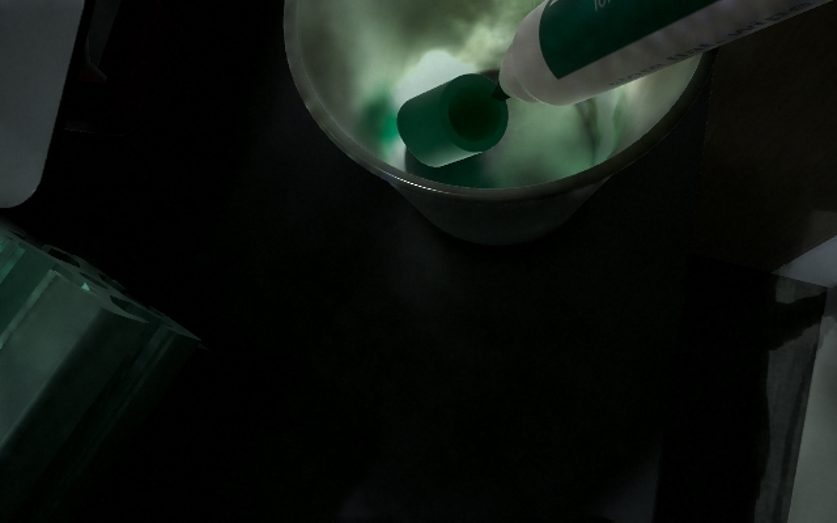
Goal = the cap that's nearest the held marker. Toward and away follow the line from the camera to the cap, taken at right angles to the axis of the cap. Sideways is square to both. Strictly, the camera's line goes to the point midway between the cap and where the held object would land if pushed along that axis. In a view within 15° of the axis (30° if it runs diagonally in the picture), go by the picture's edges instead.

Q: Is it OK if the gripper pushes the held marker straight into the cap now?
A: No. Tilt the held marker's rear end 3.5° down in the image and 3.3° away from the camera, pivoting on its leading end. Shift the held marker 2.4 mm down in the image and 1.9 mm toward the camera. Then guide it straight in.
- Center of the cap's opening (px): (475, 112)
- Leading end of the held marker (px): (499, 90)
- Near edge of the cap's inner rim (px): (450, 122)
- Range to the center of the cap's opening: 14.1 cm
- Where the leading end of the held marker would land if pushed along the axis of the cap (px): (478, 98)
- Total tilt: 4.8°
